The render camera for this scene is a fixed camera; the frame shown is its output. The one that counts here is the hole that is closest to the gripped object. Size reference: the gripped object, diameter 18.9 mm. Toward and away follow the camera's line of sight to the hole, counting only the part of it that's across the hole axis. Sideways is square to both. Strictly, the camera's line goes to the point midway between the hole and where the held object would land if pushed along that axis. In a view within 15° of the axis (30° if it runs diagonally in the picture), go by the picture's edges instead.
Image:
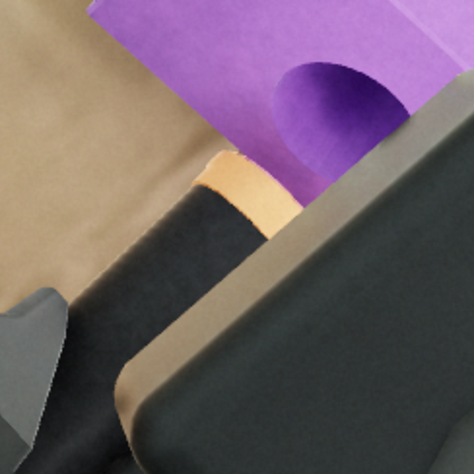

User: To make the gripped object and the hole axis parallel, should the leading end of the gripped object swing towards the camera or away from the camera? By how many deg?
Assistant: Away, 26°
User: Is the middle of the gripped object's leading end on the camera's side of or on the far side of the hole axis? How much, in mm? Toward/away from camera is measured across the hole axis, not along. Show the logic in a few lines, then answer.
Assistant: Leading end at (276, 205), hole at (345, 127)
Gap along the axis ≈ 5.6 mm
Pushed straight in, it lands at (295, 176)
Its miss has a component of 68.1 px away from the camera
Scale that way ≈ 5.47 px/mm
Offset = 68.1 / 5.47 = 12.4 mm
Answer: Far side, 12.4 mm
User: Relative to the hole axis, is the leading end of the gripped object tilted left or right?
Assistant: Right
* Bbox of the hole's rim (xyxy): [270, 62, 420, 191]
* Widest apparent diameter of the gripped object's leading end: 155 px
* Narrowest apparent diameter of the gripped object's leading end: 38 px
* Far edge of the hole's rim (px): (315, 172)
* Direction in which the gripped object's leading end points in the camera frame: [0.70, -0.67, 0.23]
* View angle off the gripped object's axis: 76°
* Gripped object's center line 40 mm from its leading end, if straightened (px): (127, 430)
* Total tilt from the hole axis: 28°
